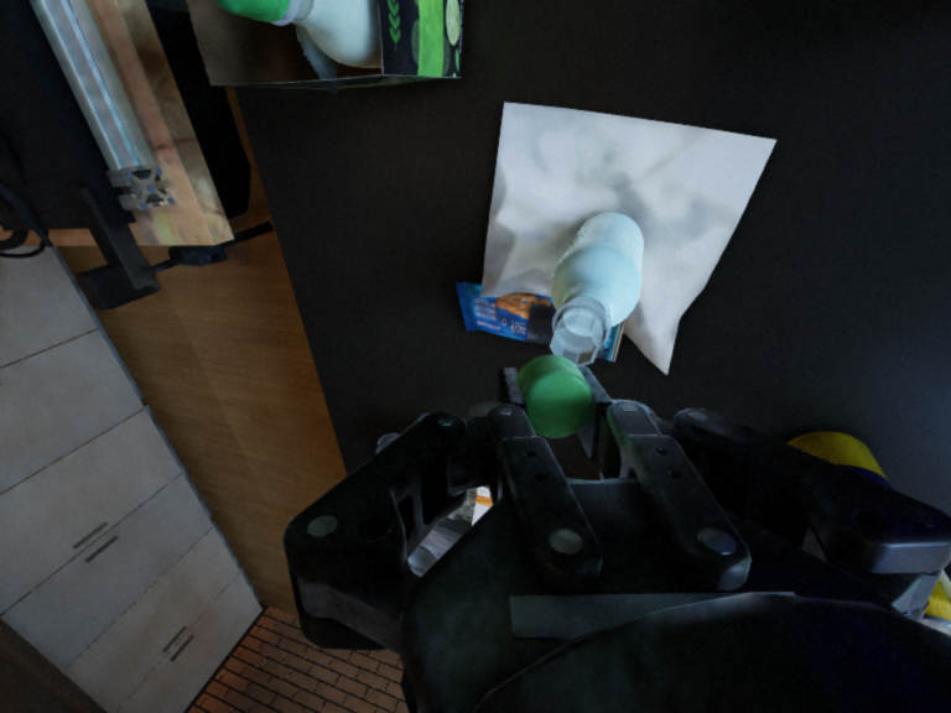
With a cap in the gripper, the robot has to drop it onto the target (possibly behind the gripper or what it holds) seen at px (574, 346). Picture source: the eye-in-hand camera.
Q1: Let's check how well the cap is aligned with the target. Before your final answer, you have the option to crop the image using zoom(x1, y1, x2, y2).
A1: zoom(500, 290, 640, 430)
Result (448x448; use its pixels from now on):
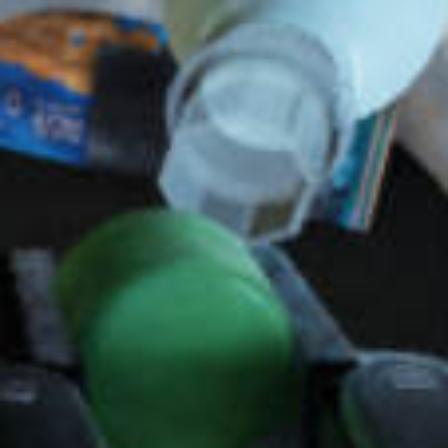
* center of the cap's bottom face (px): (154, 310)
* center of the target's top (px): (236, 183)
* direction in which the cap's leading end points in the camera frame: [-0.02, -0.32, 0.95]
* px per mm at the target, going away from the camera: 6.7
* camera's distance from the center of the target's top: 17.9 cm
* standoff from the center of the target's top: 25 mm
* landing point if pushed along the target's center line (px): (193, 208)
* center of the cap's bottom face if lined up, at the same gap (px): (202, 285)

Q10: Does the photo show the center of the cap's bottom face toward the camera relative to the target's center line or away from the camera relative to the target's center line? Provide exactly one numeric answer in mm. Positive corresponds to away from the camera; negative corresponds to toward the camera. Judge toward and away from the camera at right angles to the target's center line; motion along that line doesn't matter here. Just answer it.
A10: 6

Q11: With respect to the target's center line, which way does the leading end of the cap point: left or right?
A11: left

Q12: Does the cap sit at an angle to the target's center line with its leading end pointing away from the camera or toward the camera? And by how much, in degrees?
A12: away, 17°

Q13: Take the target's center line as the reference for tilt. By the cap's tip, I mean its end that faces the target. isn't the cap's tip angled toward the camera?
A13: no
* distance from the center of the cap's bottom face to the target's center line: 7 mm
